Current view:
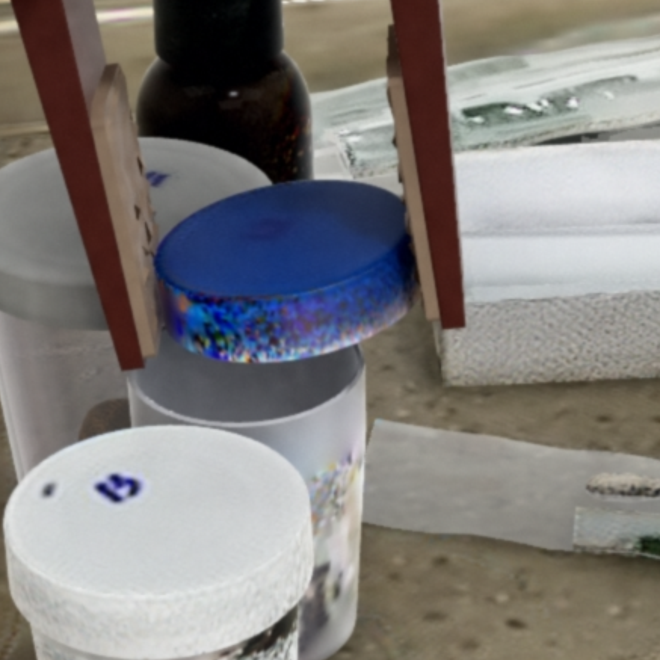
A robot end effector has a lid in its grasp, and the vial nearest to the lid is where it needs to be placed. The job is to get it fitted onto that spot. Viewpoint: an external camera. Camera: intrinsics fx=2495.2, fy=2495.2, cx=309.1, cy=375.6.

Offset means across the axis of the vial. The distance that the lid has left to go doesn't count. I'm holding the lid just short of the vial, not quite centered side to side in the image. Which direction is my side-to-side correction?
Leftward.
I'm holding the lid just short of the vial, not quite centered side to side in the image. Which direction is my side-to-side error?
Rightward.
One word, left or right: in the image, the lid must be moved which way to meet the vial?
left
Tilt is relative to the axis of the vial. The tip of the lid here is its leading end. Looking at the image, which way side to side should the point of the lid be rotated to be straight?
Left
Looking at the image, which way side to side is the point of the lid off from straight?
Right
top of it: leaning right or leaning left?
left
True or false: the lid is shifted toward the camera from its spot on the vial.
False
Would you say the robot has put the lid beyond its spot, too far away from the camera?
Yes
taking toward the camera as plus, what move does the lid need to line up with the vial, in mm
+1.0 mm
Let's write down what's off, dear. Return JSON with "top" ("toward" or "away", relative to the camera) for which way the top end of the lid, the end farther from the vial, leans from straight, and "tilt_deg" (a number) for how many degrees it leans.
{"top": "away", "tilt_deg": 3}
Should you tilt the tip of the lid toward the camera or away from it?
away
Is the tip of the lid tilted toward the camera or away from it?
toward
